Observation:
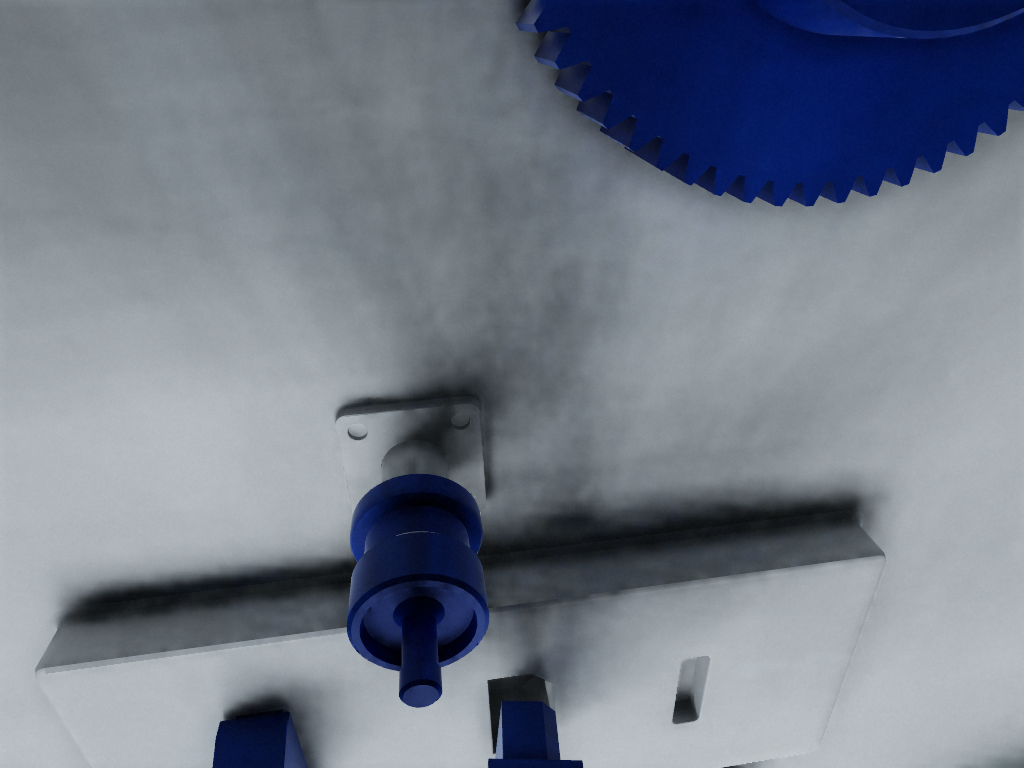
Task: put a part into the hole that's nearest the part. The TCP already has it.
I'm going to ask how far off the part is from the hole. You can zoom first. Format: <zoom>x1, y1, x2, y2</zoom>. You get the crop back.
<zoom>420, 618, 570, 768</zoom>
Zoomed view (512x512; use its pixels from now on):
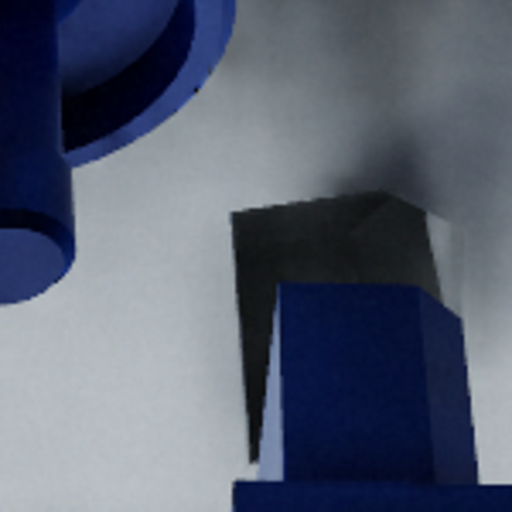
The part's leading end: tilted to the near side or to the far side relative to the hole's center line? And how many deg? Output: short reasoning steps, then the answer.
If it were straight, the part would be seen about 59° from end-on
It's seen about 55° from end-on
Its back end leans 59 - 55 = 4° to the near side, so its leading end points to the far side
Answer: far side, 4°
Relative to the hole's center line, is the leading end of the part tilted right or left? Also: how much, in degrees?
right, 6°
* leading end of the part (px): (355, 414)
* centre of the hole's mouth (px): (343, 327)
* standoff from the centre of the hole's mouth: 3.7 mm
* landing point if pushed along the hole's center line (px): (342, 336)
